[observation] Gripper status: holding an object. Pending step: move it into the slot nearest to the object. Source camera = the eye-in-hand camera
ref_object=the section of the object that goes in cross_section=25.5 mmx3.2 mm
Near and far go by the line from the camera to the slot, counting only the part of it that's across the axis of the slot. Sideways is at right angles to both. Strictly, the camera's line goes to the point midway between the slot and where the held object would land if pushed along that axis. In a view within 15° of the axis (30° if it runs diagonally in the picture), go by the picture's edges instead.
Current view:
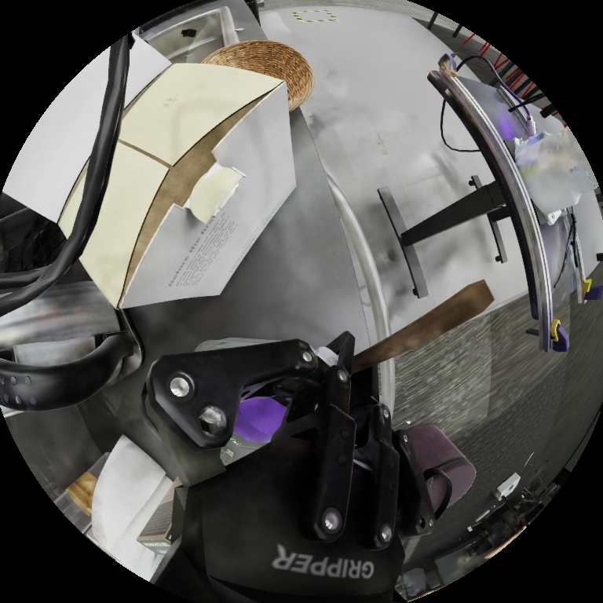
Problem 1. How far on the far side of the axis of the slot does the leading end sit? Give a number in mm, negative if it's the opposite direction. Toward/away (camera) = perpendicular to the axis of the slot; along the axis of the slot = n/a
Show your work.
Leading end at (280, 393), slot at (275, 396)
Gap along the axis ≈ 2.7 mm
Pushed straight in, it lands at (279, 395)
Its miss has a component of 4.0 px farther from the camera
Scale that way ≈ 0.97 px/mm
Offset = 4.0 / 0.97 = 4.1 mm
Answer: 4.1

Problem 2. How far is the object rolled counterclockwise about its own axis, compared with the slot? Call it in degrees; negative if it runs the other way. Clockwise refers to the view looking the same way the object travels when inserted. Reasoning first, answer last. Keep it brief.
Across its leading end, its midline runs from (270, 383) to (289, 403)
Matched to the slot, that would run from (269, 385) to (291, 401)
So it's rolled about 10° clockwise
Answer: -10

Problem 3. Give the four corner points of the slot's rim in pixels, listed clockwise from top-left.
(262, 384), (290, 402), (287, 408), (259, 390)

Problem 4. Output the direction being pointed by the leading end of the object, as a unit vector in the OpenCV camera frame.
[-0.59, 0.50, 0.64]

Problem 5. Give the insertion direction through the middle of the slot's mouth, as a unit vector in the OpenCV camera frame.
[-0.49, 0.66, 0.58]

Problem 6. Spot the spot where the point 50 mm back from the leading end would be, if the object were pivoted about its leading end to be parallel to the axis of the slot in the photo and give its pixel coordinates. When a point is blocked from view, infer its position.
(310, 368)
